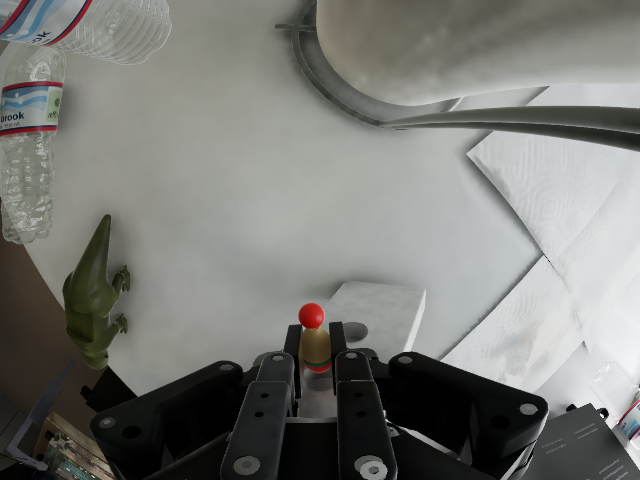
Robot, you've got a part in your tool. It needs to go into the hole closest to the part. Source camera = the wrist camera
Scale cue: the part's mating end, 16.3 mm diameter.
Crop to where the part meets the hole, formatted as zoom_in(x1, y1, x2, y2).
zoom_in(250, 270, 410, 430)
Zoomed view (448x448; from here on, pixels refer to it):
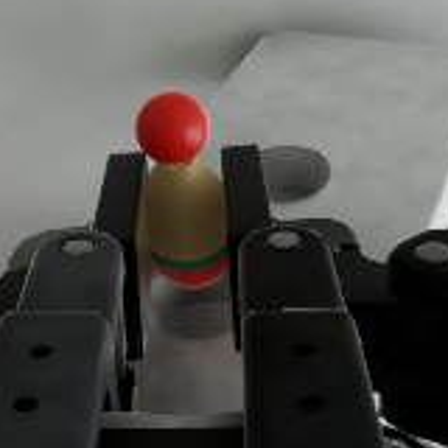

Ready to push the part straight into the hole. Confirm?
No. Swing the part's rear end 9.0° to the far side, pivoting on its leading end. Move the part 3 mm to the near side. Then push it straight in.

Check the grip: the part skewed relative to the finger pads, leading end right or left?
Right

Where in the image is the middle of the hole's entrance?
(200, 298)

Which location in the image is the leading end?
(194, 264)

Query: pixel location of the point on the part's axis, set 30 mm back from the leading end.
(175, 150)

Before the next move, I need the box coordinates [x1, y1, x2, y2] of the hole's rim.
[144, 260, 256, 339]

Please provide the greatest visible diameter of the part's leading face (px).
71 px

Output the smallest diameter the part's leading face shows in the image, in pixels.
54 px

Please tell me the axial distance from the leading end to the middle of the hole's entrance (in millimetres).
6 mm

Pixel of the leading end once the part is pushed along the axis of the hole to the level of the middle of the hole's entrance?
(197, 285)

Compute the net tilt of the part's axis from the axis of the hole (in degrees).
9.0°
